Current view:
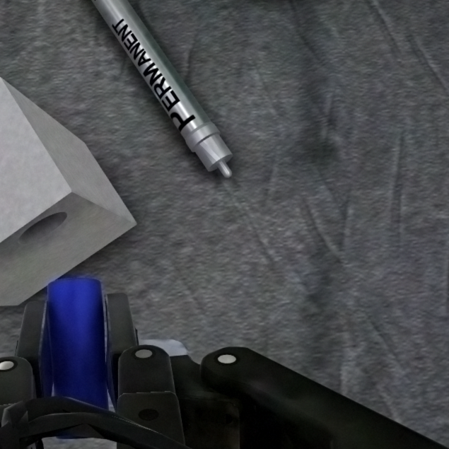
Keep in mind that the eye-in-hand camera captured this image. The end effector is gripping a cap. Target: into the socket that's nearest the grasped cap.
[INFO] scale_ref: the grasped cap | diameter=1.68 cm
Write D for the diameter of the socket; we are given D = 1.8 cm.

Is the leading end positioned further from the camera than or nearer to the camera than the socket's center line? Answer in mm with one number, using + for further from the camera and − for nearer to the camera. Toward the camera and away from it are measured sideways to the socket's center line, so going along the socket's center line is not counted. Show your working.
Leading end at (74, 282), socket at (42, 228)
Gap along the axis ≈ 20.0 mm
Pushed straight in, it lands at (41, 228)
Its miss has a component of 0.2 px nearer to the camera
Scale that way ≈ 0.88 px/mm
Offset = 0.2 / 0.88 = 0.2 mm
Final answer: -0.2
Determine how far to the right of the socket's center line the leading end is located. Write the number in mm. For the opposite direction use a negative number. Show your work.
Leading end at (74, 282), socket at (42, 228)
Gap along the axis ≈ 20.0 mm
Pushed straight in, it lands at (41, 228)
Its miss has a component of 1.1 px to the left
Scale that way ≈ 3.16 px/mm
Offset = 1.1 / 3.16 = 0.3 mm
Final answer: -0.3
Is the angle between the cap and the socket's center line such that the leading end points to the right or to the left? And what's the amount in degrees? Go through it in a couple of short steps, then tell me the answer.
Leading end at (74, 282)
30 mm back along its center line: (80, 382)
If it were straight, that would be at (125, 368)
The difference has a component of 46.6 px to the left
At about 3.39 px/mm, that's 46.6 / 3.39 = 13.7 mm
Its rear end leans asin(13.7 / 30) = 27° that way, so its leading end points to the right
Final answer: right, 27 degrees
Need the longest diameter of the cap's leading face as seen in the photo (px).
54 px
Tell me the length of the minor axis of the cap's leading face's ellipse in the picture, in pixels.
10 px
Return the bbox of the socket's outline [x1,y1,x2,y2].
[18, 211, 67, 244]
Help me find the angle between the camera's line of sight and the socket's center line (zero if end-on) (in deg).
74 degrees
